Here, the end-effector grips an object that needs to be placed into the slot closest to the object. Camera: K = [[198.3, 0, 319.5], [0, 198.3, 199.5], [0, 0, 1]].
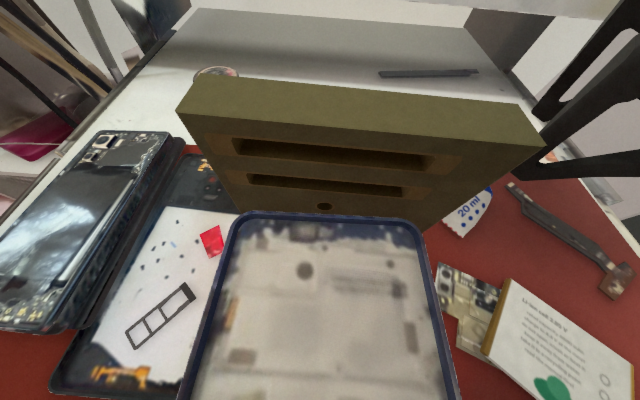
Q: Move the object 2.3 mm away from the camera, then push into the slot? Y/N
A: No. Twist the object 3° clockwise, as seen from its tail end. Then make that move, and guide it straight in.
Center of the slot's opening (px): (328, 185)
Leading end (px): (326, 216)
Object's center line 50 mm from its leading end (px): (321, 367)
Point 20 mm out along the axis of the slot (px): (326, 223)
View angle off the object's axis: 63°
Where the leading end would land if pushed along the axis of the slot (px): (328, 183)
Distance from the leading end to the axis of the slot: 2.3 mm
